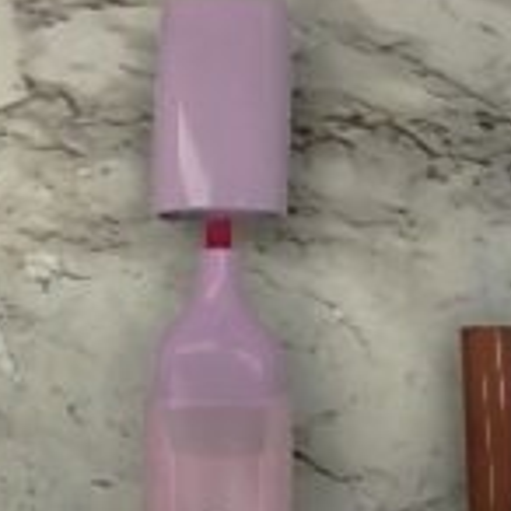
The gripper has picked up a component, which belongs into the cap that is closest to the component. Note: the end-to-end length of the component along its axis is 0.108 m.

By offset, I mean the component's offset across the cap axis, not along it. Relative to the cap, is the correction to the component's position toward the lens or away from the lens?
Away from the lens
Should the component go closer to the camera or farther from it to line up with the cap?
Farther
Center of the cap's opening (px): [219, 215]
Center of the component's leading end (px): [219, 217]
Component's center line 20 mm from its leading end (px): [217, 334]
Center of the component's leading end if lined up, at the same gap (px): [218, 228]
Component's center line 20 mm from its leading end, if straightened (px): [216, 334]
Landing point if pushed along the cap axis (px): [219, 202]
